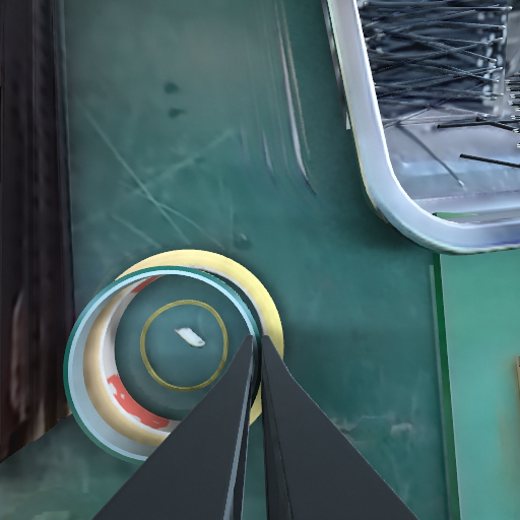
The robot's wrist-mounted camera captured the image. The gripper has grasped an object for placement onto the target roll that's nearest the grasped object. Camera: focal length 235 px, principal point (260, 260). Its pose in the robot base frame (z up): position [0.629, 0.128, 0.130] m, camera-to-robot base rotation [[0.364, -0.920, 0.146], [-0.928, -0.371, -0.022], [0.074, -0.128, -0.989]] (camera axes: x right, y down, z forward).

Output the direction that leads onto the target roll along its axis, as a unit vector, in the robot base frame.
[0.00, 0.00, -1.00]
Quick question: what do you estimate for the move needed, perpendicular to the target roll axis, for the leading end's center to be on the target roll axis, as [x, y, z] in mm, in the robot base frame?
[5.2, -3.9, 0.0]
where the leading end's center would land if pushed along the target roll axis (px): (173, 354)
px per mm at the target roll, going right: 2.1
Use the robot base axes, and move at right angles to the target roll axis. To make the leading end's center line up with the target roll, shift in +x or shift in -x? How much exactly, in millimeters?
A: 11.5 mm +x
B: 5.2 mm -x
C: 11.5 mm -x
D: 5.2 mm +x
D
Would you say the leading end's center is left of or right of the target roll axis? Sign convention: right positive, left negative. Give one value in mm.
-5.5
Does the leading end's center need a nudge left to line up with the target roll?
no
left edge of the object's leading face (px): (74, 359)
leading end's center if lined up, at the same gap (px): (183, 349)
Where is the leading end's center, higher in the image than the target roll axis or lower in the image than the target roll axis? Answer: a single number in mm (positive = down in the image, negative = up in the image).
3.4
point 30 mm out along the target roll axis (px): (165, 367)
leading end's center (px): (170, 357)
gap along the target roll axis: 4.7 mm
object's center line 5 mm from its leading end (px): (167, 361)
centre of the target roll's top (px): (185, 347)
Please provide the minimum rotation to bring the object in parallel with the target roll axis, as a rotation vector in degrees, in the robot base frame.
[-1, 3, 0]
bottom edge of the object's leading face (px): (167, 455)
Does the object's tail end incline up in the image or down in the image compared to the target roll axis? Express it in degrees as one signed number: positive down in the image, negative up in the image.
3
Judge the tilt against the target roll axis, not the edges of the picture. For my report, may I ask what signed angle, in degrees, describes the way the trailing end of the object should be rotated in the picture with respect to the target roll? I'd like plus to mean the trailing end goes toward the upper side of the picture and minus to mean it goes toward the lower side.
+3°
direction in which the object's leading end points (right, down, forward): [-0.07, 0.08, 0.99]
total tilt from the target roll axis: 3 deg
